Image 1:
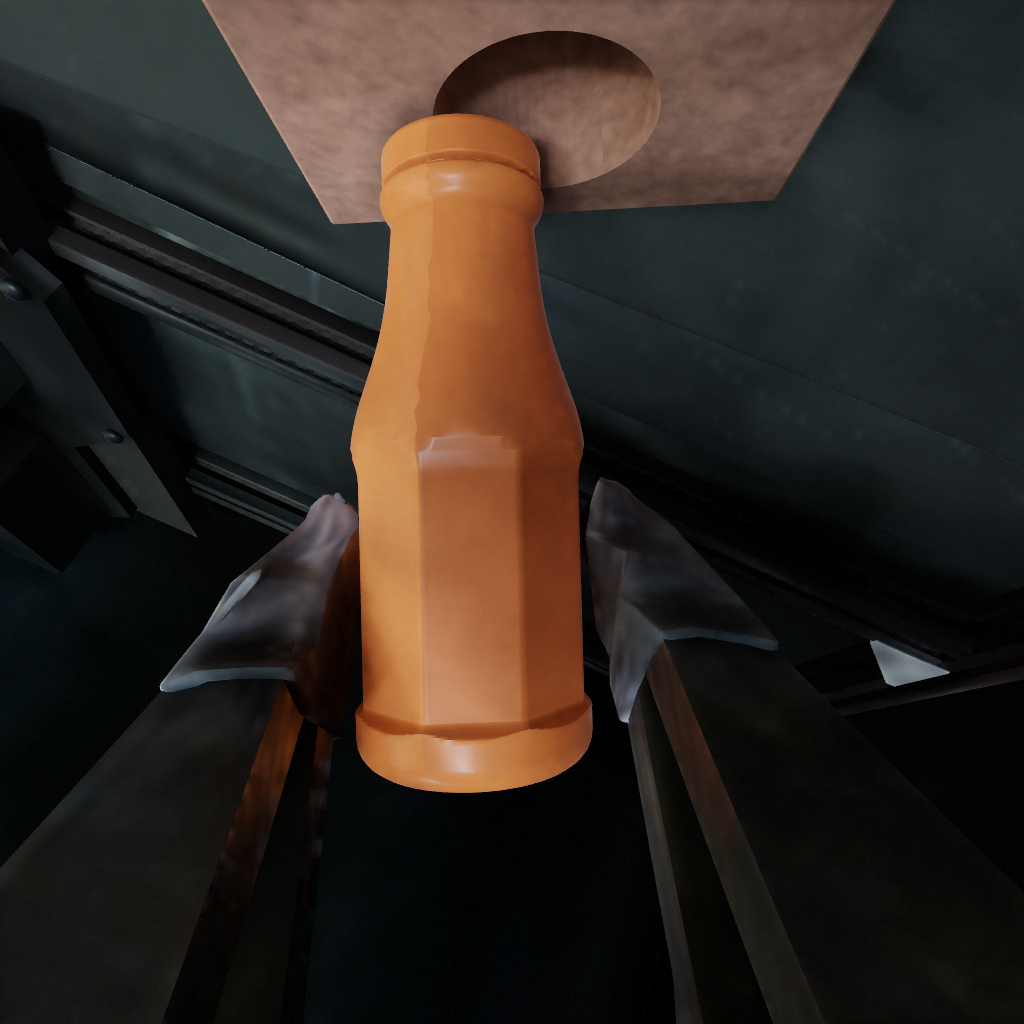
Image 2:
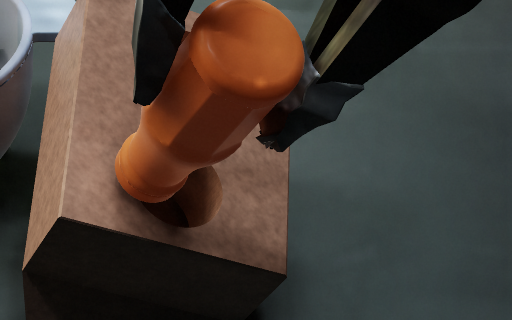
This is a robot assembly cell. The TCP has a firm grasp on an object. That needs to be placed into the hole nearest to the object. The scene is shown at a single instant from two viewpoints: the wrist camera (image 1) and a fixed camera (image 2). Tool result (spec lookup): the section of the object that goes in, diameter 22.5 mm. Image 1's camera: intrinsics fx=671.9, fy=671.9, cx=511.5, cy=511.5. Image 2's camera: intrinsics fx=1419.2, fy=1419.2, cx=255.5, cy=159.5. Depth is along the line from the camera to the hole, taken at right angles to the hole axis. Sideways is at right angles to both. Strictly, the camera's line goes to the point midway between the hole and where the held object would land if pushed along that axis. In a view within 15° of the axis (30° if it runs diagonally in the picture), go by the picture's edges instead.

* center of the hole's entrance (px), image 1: [545, 122]
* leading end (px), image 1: [461, 157]
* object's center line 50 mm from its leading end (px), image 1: [471, 549]
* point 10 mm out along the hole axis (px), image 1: [548, 197]
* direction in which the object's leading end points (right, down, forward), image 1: [-0.03, -1.00, 0.01]
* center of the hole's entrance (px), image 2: [178, 184]
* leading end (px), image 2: [147, 171]
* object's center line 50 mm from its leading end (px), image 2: [214, 91]
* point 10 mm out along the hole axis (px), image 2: [191, 167]
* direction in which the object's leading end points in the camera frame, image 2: [-0.41, 0.42, 0.81]
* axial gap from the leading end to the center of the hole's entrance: 3.4 mm
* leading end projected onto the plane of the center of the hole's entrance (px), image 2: [142, 177]
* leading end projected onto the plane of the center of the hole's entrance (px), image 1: [460, 132]
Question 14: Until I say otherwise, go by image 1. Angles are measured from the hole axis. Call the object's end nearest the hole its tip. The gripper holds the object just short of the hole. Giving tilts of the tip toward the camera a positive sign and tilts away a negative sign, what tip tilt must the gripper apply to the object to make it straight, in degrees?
-6°
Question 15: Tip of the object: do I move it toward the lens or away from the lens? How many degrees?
Away from the lens, 6°
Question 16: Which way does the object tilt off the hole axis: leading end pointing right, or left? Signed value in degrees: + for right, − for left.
0
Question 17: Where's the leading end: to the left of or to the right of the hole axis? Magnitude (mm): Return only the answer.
left, 10.9 mm
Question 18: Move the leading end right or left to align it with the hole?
right
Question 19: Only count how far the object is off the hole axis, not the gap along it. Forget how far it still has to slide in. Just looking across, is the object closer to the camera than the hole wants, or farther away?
farther away
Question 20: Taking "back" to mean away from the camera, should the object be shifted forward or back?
forward
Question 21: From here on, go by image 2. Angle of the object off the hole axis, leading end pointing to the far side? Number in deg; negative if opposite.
5
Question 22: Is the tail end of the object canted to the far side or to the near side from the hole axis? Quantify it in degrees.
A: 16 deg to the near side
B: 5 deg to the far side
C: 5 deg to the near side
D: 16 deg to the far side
C
